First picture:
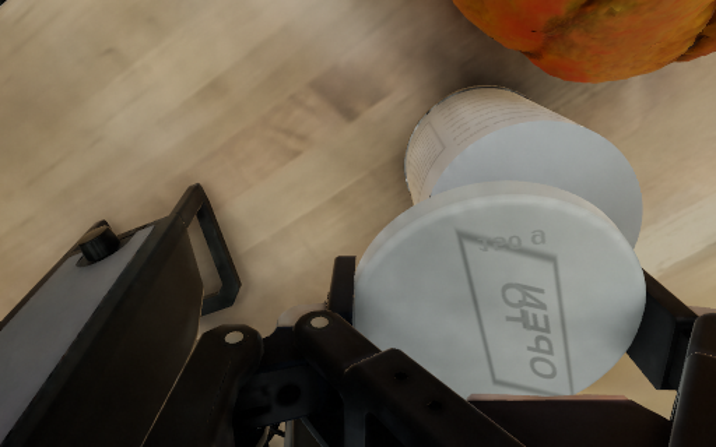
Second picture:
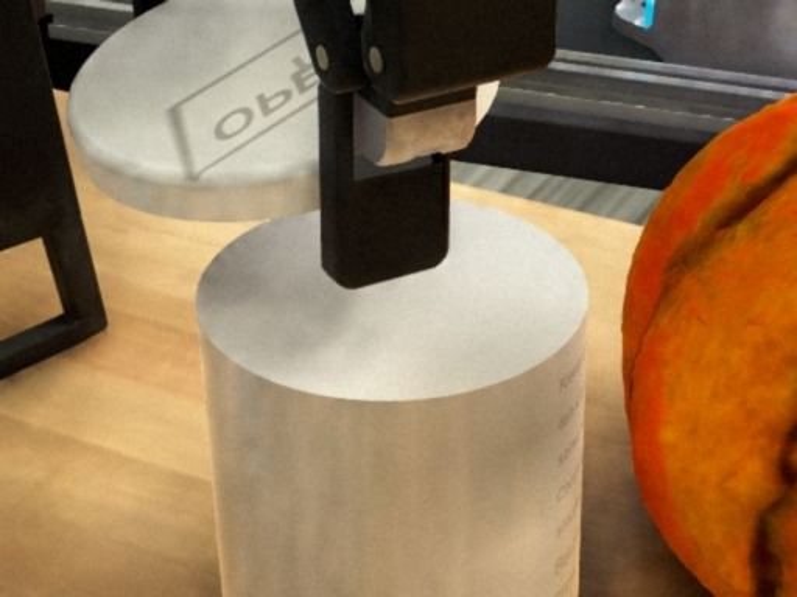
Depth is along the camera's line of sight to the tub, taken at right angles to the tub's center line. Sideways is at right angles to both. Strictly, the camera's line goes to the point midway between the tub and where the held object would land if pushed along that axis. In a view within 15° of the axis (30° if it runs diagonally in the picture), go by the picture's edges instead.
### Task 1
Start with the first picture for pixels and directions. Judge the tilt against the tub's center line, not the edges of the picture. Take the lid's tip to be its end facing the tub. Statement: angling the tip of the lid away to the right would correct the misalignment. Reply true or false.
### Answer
false

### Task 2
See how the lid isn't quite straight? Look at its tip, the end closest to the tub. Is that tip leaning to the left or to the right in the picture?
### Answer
Right

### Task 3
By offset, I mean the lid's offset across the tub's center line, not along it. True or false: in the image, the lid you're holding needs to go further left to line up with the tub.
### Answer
False

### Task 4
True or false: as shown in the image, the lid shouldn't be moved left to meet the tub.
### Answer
True

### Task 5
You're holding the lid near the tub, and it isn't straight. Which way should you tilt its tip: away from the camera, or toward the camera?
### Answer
away
